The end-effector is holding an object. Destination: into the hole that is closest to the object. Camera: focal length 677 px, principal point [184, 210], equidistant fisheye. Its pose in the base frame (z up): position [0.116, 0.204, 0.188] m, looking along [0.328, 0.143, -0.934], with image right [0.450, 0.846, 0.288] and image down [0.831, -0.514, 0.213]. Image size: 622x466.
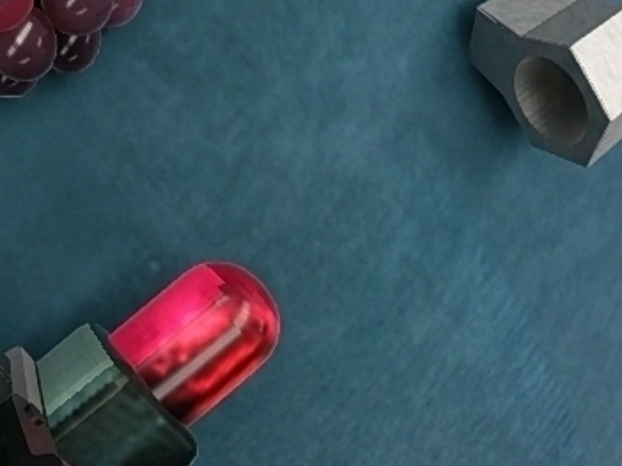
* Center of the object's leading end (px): [261, 286]
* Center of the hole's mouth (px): [549, 101]
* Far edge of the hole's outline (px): [526, 117]
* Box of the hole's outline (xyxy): [514, 56, 588, 144]
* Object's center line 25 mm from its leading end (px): [186, 349]
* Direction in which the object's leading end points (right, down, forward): [0.76, -0.63, 0.16]
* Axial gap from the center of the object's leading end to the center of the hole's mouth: 111.1 mm
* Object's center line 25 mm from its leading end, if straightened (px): [178, 338]
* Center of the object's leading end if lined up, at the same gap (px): [266, 297]

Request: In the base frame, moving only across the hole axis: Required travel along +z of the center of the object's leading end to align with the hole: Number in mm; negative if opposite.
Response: -0.4

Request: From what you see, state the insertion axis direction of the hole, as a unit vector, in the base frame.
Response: [0.00, 1.00, 0.00]

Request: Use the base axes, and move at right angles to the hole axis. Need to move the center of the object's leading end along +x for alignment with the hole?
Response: Yes

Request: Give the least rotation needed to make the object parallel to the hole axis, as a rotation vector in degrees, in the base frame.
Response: [4, 0, -7]

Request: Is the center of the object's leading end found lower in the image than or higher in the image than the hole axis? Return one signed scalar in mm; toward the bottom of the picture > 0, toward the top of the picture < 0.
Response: -3.3

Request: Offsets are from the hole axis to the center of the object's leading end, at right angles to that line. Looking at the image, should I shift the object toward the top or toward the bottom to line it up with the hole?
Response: Shift it toward the bottom of the image.

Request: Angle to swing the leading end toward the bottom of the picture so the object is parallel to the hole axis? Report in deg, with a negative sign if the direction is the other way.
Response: 8.0

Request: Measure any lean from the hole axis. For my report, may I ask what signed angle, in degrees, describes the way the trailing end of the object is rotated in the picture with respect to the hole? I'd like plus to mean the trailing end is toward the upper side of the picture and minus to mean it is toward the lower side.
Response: -8.0°
